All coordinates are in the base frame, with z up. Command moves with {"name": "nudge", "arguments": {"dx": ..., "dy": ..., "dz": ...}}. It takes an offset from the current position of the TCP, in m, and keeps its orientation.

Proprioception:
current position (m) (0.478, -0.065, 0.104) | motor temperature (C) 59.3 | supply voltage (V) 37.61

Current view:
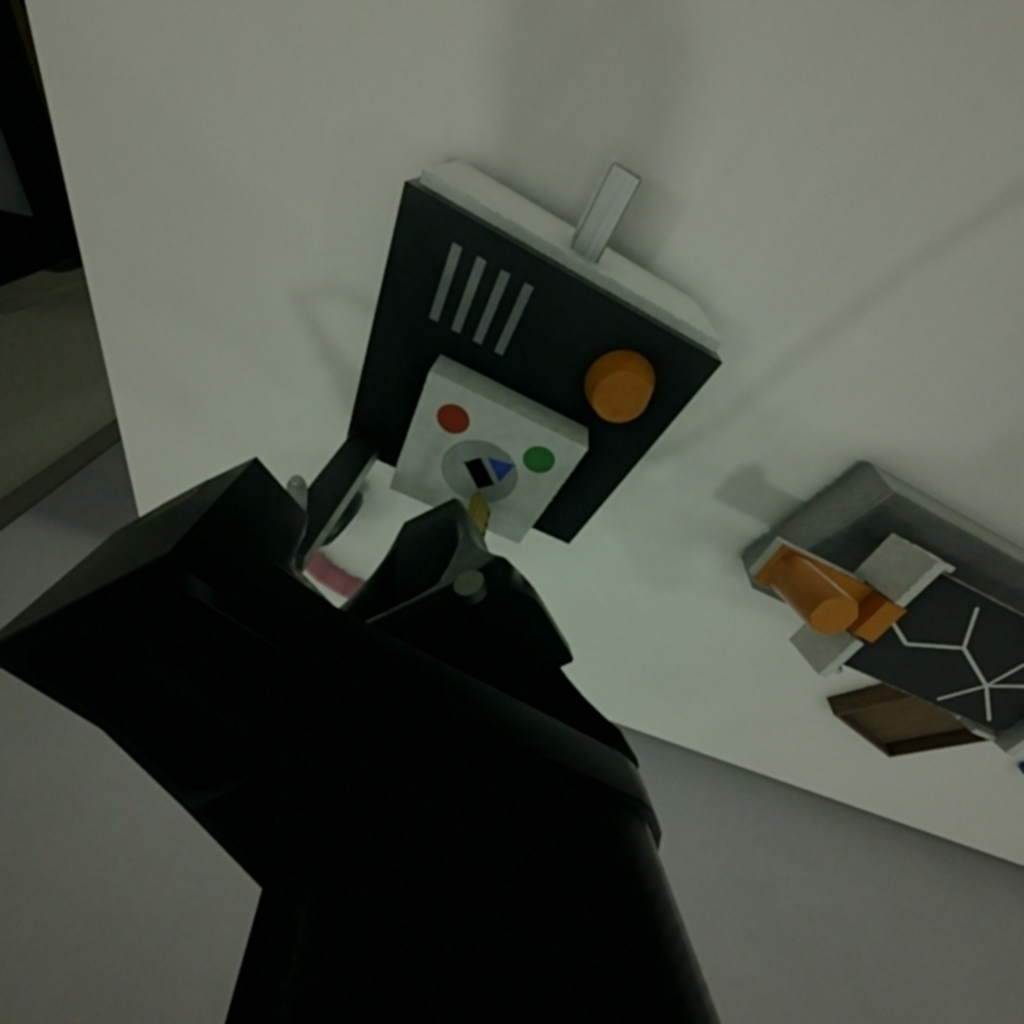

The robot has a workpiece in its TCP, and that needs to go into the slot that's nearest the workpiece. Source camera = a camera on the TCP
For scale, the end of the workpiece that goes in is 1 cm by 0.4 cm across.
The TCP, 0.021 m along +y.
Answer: {"name": "nudge", "arguments": {"dx": 0.000, "dy": 0.021, "dz": 0.000}}
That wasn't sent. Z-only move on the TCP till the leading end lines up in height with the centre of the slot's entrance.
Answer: {"name": "nudge", "arguments": {"dx": 0.000, "dy": 0.000, "dz": -0.003}}
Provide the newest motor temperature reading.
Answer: 59.3 C
